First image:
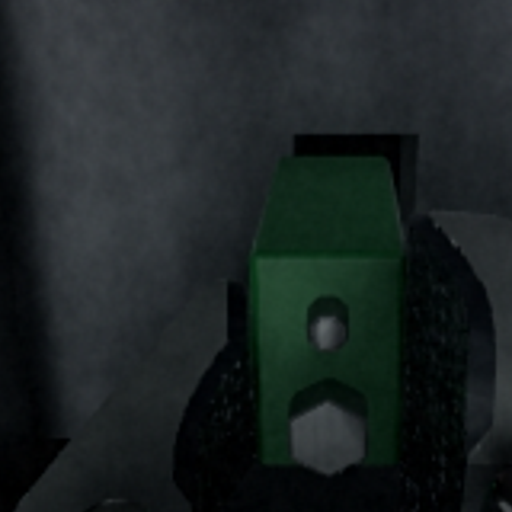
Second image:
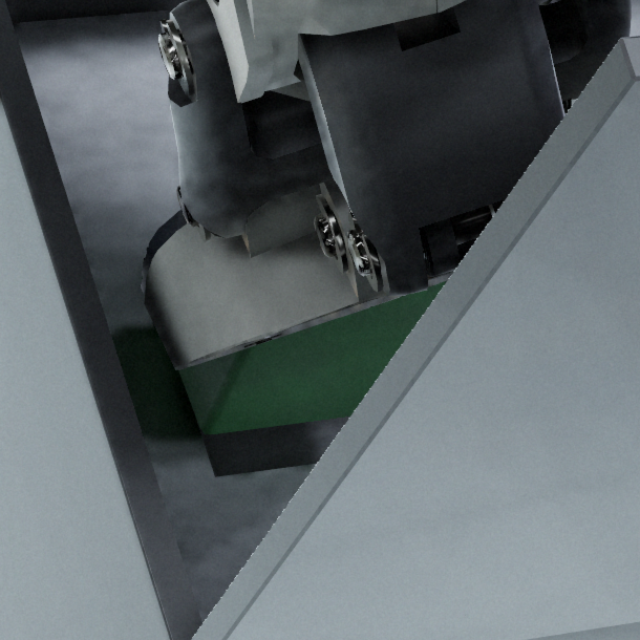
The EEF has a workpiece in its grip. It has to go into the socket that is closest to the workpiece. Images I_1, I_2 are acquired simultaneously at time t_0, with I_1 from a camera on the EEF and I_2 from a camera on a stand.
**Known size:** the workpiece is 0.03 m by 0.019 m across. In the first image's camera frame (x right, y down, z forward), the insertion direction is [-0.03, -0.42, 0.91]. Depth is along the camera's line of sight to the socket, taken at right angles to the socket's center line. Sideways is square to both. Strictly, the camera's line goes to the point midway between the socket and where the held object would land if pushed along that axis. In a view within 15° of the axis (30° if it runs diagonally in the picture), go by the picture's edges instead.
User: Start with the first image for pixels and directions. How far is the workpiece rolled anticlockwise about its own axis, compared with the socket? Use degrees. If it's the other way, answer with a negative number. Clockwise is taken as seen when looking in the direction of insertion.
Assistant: 1
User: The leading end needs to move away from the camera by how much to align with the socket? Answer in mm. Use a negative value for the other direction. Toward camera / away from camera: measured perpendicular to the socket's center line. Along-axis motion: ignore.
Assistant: -1.7
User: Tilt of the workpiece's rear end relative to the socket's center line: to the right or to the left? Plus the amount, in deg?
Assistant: 3 deg left
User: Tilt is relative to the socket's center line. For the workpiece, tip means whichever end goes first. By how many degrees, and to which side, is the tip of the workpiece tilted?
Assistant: 3° to the right
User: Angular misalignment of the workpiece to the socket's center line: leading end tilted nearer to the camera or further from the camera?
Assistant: further
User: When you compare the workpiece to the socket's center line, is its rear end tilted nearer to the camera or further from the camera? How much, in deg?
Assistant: 2 deg nearer
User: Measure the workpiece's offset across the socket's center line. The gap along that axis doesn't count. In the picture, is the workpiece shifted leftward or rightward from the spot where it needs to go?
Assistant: It's shifted leftward.
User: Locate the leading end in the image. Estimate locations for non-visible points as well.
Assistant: [333, 239]
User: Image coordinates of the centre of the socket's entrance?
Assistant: [353, 224]
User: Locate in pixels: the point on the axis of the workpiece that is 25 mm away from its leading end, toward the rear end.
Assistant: [331, 292]
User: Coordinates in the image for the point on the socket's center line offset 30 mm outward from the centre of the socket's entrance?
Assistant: [366, 292]
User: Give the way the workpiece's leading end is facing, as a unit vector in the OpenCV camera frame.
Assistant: [0.02, -0.40, 0.92]
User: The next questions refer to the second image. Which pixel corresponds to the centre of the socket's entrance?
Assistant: [307, 390]
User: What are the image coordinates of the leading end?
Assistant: [284, 365]
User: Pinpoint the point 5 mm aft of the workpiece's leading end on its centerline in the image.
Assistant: [295, 343]
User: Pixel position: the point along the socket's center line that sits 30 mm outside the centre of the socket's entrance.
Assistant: [374, 267]
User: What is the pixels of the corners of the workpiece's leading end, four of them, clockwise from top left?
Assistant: [154, 317], [366, 292], [413, 412], [200, 441]
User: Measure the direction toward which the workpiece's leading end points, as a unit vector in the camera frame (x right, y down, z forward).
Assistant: [-0.32, 0.55, 0.77]
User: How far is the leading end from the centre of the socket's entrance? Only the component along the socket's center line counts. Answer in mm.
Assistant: 1.0 mm
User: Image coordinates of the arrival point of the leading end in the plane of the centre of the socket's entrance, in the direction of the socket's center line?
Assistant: [282, 369]
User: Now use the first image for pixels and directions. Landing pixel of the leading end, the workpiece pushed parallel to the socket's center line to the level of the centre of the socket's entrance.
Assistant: [332, 237]
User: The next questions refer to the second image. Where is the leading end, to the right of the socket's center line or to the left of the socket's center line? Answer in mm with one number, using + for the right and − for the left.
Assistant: -4.1
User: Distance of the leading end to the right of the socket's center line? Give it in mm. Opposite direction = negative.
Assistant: -4.1
